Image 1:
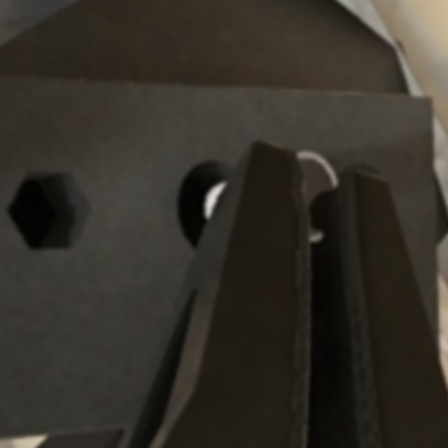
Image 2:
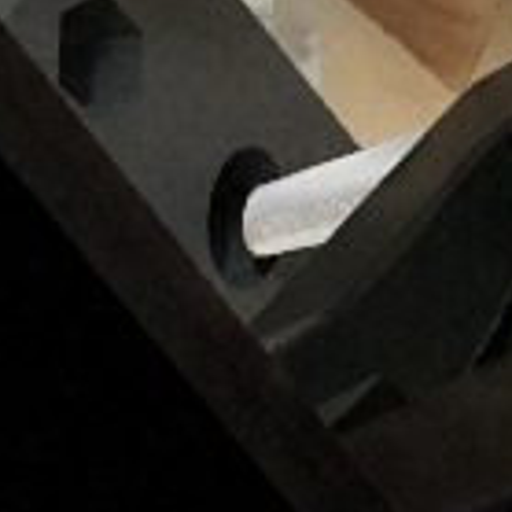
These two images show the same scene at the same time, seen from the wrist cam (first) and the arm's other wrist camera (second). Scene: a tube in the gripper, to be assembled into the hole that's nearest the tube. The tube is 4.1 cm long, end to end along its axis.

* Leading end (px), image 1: (223, 209)
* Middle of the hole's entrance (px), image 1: (215, 209)
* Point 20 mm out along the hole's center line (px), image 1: (293, 201)
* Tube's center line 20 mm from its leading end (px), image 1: (259, 204)
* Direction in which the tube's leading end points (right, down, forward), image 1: [-0.30, 0.00, 0.95]
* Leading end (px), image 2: (263, 220)
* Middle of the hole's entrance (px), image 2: (248, 217)
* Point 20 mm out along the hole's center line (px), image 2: (451, 204)
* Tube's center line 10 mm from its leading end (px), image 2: (343, 197)
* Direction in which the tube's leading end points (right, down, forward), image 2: [-0.72, 0.28, 0.64]
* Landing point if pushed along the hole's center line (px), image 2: (250, 220)
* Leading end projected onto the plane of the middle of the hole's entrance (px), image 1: (218, 210)

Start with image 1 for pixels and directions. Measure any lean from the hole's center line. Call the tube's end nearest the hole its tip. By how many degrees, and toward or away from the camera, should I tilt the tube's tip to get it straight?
14.7 degrees, toward the camera.

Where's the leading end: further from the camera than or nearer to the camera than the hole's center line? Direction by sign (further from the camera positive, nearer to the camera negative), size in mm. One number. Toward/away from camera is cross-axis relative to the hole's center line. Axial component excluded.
+0.4

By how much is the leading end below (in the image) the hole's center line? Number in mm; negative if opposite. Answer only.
+0.1
